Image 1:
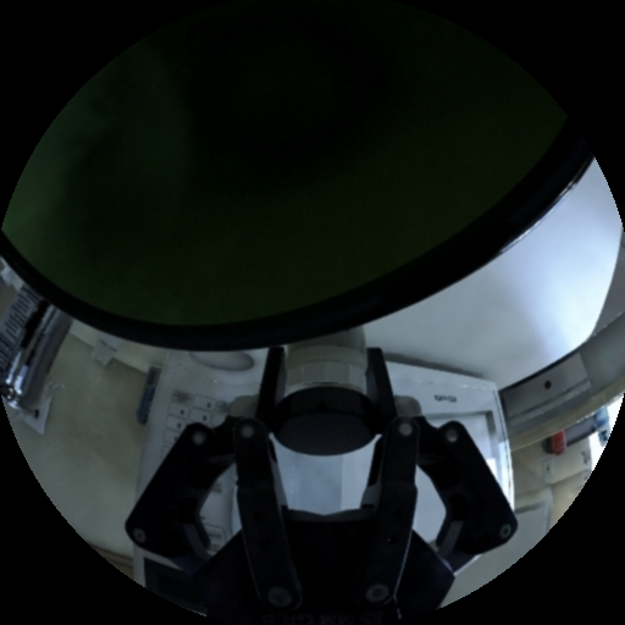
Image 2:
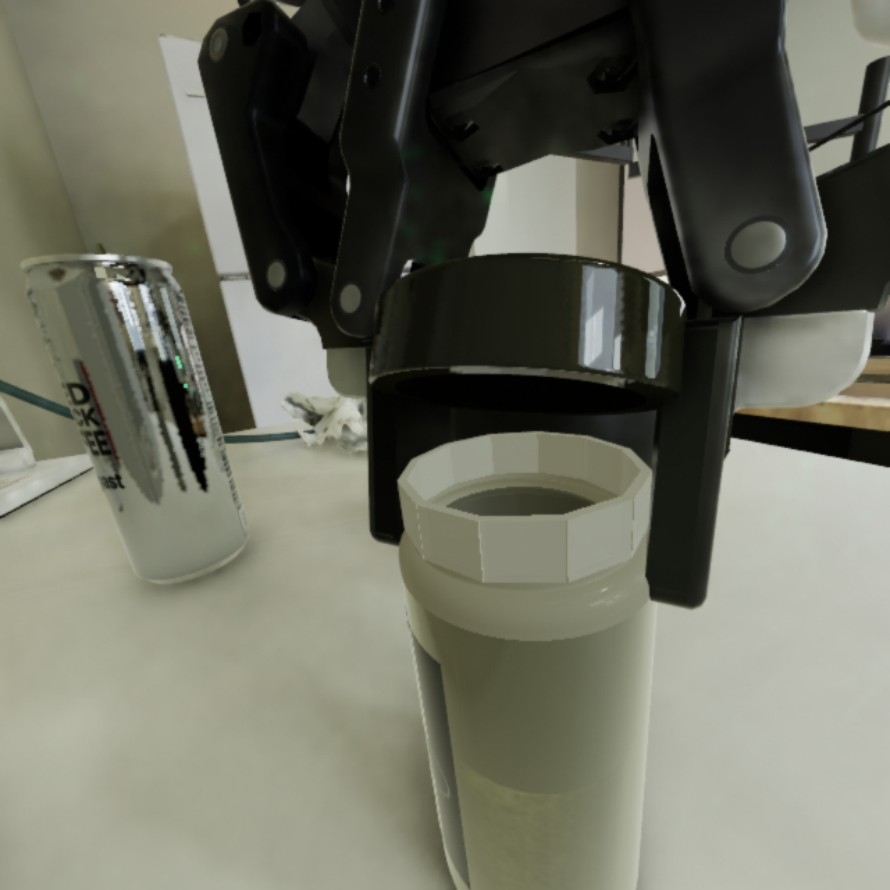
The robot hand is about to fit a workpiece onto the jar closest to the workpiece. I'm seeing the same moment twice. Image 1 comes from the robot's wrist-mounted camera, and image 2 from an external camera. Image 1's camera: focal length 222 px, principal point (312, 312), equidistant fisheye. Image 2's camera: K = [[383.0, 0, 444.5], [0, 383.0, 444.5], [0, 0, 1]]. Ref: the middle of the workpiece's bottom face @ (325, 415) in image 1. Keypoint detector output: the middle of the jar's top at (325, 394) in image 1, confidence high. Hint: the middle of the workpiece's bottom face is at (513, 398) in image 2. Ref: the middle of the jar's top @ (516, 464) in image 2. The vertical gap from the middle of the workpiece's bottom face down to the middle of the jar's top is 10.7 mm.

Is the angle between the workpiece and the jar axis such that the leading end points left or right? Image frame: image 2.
Left
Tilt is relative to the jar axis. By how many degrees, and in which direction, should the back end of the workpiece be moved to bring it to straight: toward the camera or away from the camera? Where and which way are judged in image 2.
19°, toward the camera
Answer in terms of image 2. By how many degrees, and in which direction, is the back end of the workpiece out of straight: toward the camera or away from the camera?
19°, away from the camera
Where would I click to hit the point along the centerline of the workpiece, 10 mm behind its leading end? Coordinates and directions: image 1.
(325, 434)
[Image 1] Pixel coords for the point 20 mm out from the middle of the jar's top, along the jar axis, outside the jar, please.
(324, 435)
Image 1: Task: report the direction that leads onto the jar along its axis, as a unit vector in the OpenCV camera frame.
[0.04, -0.79, 0.62]
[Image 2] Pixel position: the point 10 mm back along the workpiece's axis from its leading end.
(518, 335)
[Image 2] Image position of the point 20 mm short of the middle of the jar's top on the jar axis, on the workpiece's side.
(510, 337)
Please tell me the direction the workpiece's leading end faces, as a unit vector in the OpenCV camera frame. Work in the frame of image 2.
[-0.08, 1.00, -0.01]
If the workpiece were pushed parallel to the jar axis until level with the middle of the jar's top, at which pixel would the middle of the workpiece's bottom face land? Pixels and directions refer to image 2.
(516, 463)
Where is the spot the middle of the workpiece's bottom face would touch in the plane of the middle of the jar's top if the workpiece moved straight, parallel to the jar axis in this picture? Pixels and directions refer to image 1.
(325, 394)
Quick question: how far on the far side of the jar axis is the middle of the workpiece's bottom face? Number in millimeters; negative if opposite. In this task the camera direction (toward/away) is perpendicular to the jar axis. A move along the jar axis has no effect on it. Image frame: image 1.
-0.6
